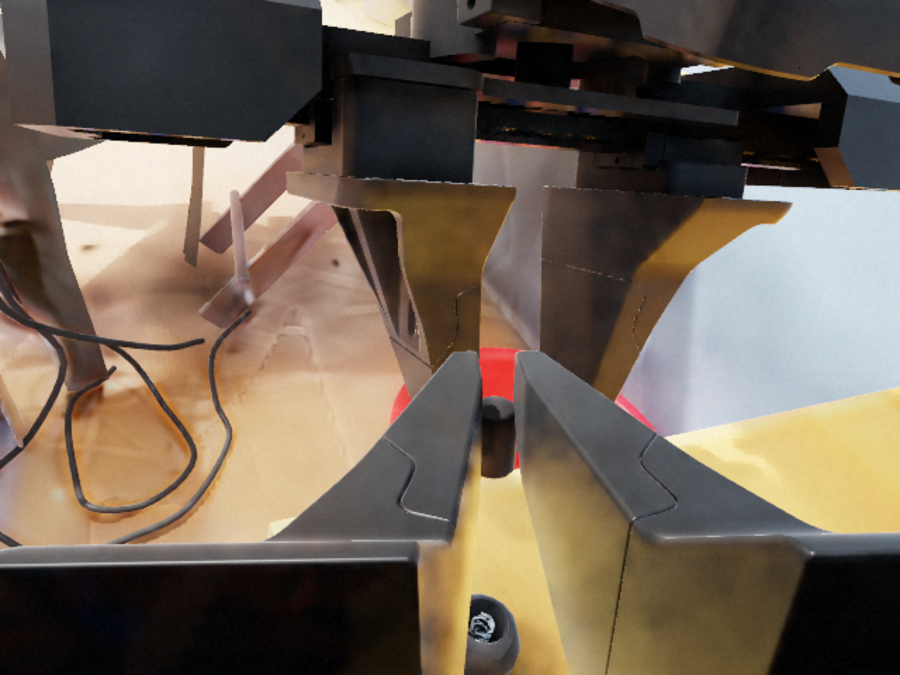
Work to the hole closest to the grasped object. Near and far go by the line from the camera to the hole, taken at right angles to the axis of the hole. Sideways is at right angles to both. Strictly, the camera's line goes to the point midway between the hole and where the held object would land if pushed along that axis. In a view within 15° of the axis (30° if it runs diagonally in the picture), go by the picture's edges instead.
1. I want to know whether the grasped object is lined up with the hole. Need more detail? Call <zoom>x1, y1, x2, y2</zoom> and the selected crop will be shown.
<zoom>280, 305, 650, 675</zoom>
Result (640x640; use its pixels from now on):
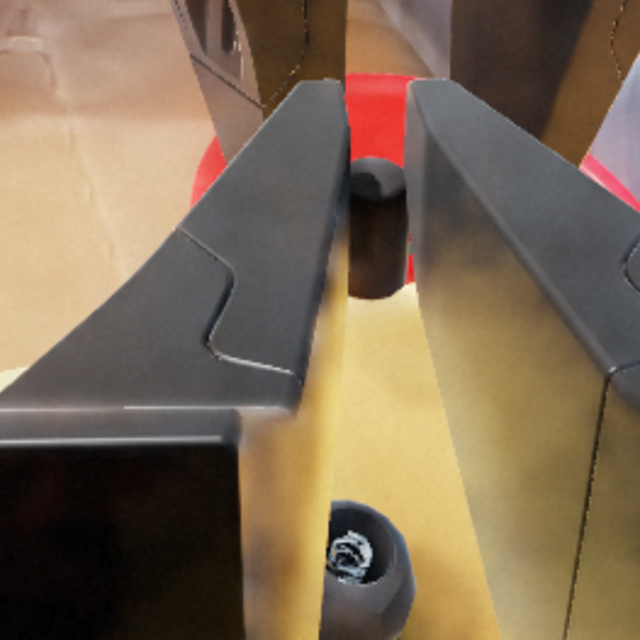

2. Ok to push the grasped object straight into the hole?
No. Swing the grasped object's tail end 14 deg right and 3 deg closer to the camera, pivoting on its lower end. Move the grasped object 9.1 mm right and 5.1 mm closer to the camera. Then guide it straight in.

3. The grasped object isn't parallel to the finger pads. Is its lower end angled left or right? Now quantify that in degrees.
0 deg

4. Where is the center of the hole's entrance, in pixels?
(355, 545)

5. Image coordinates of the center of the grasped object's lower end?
(369, 278)

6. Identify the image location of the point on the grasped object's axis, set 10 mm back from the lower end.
(371, 198)

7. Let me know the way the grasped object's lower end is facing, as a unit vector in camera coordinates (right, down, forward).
[0.00, 0.88, 0.47]

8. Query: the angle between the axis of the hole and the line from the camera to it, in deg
34 deg

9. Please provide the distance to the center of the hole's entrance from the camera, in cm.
14.4 cm

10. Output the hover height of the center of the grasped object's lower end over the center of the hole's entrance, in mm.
35.7 mm

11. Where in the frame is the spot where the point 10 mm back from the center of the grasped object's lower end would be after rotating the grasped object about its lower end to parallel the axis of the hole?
(393, 209)

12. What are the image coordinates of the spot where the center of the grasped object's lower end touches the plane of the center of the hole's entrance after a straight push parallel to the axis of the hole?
(298, 478)
